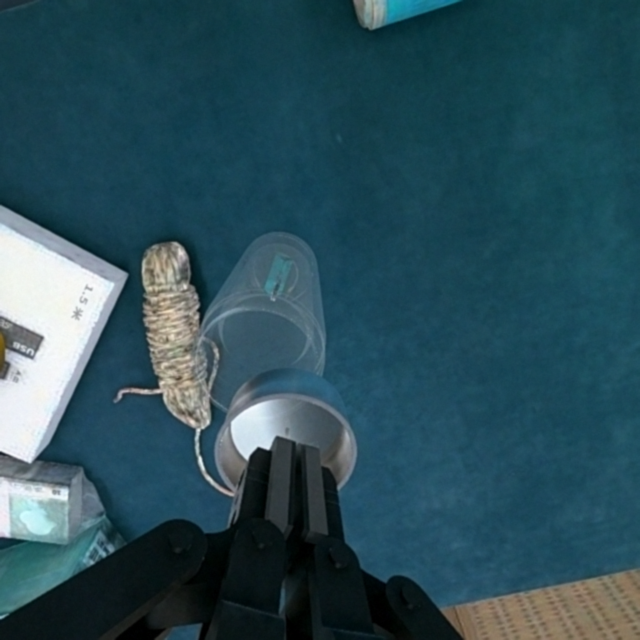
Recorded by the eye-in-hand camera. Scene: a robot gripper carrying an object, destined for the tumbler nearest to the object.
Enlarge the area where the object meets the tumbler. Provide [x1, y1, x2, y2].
[160, 260, 430, 530]
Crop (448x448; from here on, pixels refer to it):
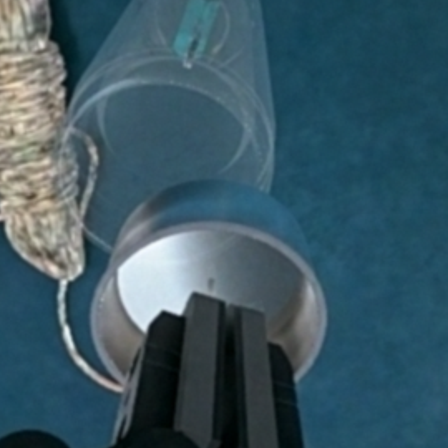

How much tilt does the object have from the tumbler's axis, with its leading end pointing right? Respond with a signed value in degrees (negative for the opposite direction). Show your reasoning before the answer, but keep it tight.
Leading end at x=212, y=265
10 mm back along its center line: x=210, y=291
If it were straight, that would be at x=210, y=291
The difference has a component of 0.6 px right
At about 4.36 px/mm, that's 0.6 / 4.36 = 0.1 mm
Its back end leans asin(0.1 / 10) = 1° that way, so its leading end points left
Answer: -1

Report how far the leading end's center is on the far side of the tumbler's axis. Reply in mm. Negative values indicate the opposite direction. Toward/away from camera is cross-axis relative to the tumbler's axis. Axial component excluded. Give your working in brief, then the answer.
Leading end at x=212, y=265, tumbler at x=162, y=175
Gap along the axis ≈ 31.8 mm
Pushed straight in, it lands at x=216, y=201
Its miss has a component of 18.4 px away from the camera
Scale that way ≈ 3.14 px/mm
Offset = 18.4 / 3.14 = 5.9 mm
Answer: 5.9

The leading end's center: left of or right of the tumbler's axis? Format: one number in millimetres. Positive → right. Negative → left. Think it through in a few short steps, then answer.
Leading end at x=212, y=265, tumbler at x=162, y=175
Gap along the axis ≈ 31.8 mm
Pushed straight in, it lands at x=216, y=201
Its miss has a component of 56.7 px right
Scale that way ≈ 3.55 px/mm
Offset = 56.7 / 3.55 = 16.0 mm
Answer: 16.0

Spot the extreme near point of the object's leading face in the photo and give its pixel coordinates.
x=226, y=179

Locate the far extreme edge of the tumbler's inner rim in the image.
x=152, y=257

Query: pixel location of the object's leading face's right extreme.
x=307, y=276

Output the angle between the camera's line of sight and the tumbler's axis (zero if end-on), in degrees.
28°

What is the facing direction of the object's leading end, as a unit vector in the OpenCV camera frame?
[-0.05, -0.36, 0.93]

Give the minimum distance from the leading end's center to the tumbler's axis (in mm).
17.0 mm
